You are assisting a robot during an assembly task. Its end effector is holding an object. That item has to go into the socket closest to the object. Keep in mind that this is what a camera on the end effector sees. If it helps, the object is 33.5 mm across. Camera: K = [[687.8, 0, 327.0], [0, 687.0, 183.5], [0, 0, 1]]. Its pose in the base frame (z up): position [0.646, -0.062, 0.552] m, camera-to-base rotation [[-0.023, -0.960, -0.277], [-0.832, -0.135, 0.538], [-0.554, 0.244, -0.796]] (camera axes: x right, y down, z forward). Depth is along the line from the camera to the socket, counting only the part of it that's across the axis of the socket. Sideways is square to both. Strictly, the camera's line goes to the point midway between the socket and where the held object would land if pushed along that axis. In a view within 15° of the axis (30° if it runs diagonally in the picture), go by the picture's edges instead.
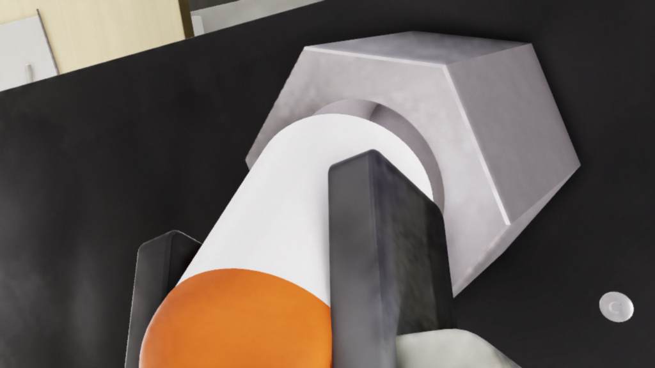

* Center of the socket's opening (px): (361, 189)
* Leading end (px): (342, 196)
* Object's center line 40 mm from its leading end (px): (270, 338)
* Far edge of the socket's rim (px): (299, 218)
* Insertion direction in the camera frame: [0.55, -0.24, 0.80]
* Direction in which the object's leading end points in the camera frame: [0.26, -0.46, 0.85]
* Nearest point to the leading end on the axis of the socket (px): (342, 197)
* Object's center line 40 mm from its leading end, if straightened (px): (186, 272)
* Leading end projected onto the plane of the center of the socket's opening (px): (361, 188)
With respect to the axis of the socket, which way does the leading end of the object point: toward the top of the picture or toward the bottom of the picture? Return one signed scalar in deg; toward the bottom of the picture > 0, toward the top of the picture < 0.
-19
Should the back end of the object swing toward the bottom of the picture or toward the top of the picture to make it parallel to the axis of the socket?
Up
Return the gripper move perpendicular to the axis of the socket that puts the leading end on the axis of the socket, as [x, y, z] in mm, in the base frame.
[-0.2, 0.1, 0.0]
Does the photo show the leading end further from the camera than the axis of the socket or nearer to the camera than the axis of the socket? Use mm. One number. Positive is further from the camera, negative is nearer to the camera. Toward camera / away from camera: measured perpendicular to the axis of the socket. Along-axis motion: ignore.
0
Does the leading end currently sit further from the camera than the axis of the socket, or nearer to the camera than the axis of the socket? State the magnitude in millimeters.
0 mm
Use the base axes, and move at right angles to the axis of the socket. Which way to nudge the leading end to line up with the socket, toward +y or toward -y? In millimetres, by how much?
0 mm
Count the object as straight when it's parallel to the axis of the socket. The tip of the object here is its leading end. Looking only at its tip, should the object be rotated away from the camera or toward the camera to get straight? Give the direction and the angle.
Toward the camera, 10°
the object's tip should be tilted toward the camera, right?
yes
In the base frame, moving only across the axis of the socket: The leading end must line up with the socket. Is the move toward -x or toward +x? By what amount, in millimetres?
0 mm
